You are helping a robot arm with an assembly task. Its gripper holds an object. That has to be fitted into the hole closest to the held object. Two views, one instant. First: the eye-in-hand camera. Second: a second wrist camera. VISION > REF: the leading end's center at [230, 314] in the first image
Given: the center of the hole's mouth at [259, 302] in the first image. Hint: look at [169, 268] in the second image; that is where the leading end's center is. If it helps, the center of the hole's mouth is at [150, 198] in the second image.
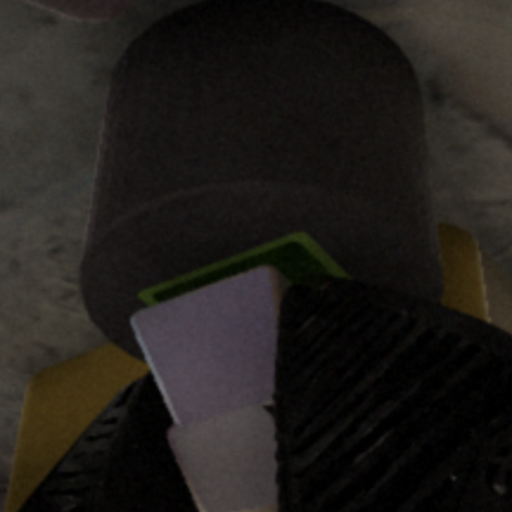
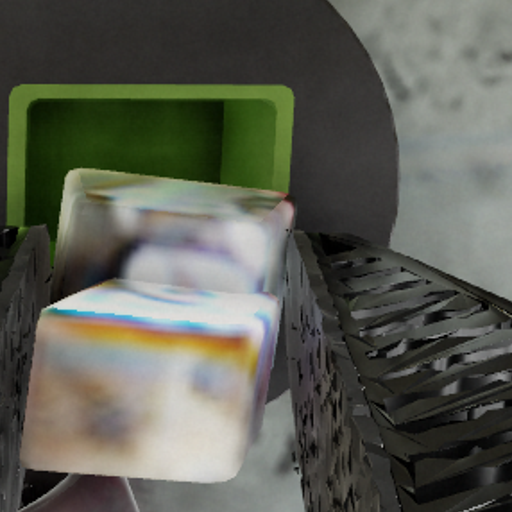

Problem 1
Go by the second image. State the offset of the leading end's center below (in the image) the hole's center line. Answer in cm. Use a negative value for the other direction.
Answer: 0.58

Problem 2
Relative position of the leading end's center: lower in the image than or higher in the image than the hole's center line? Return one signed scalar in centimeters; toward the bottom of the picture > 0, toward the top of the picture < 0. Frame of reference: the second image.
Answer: 0.58

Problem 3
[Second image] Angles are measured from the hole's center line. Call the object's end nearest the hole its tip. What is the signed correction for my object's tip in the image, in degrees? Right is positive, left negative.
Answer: -4.9°

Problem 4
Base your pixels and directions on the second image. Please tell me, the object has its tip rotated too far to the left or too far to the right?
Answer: Too far to the right.

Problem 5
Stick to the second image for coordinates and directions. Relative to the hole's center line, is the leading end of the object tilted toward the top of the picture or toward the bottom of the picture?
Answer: Down

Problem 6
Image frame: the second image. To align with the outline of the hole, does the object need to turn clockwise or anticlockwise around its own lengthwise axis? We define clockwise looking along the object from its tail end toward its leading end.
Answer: Anticlockwise

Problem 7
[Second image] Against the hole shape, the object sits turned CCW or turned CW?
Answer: CW

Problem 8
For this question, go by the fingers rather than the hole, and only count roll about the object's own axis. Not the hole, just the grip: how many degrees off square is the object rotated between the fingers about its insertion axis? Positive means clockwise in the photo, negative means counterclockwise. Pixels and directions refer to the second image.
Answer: 7.2°

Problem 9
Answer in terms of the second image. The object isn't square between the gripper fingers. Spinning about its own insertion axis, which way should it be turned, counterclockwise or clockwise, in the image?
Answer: counterclockwise
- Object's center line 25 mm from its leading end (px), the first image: [246, 484]
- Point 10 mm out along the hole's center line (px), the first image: [258, 362]
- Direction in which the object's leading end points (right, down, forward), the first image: [-0.09, -0.81, 0.58]
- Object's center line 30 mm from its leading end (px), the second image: [221, 360]
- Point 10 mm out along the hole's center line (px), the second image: [172, 226]
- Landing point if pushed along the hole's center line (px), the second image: [158, 254]
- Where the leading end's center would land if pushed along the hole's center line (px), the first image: [231, 285]

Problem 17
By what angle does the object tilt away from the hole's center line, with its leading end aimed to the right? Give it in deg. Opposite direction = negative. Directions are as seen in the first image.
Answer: -6.7

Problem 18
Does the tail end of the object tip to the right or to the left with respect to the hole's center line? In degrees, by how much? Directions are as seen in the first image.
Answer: Right, 6.7°
